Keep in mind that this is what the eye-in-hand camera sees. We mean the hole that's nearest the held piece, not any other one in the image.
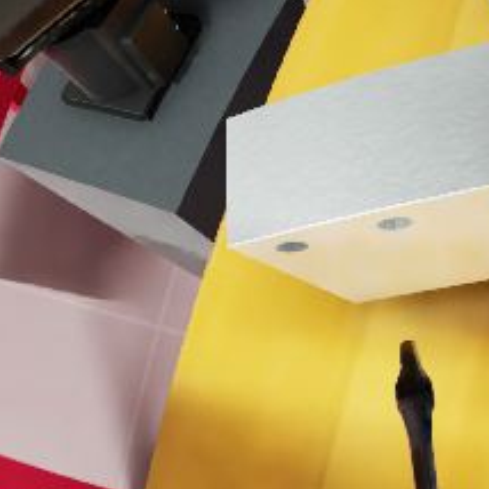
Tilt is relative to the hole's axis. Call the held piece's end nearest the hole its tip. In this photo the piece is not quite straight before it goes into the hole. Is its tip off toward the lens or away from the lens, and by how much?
Away from the lens, 18.2°

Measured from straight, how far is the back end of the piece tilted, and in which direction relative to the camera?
18.2°, toward the camera

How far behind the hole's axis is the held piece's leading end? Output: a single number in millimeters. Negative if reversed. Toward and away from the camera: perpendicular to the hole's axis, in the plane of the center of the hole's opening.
-2.1

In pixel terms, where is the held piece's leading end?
(408, 343)

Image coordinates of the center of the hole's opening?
(394, 223)

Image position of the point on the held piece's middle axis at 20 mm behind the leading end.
(417, 421)

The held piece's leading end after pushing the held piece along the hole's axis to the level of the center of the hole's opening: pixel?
(393, 221)

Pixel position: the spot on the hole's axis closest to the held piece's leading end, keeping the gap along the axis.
(408, 344)
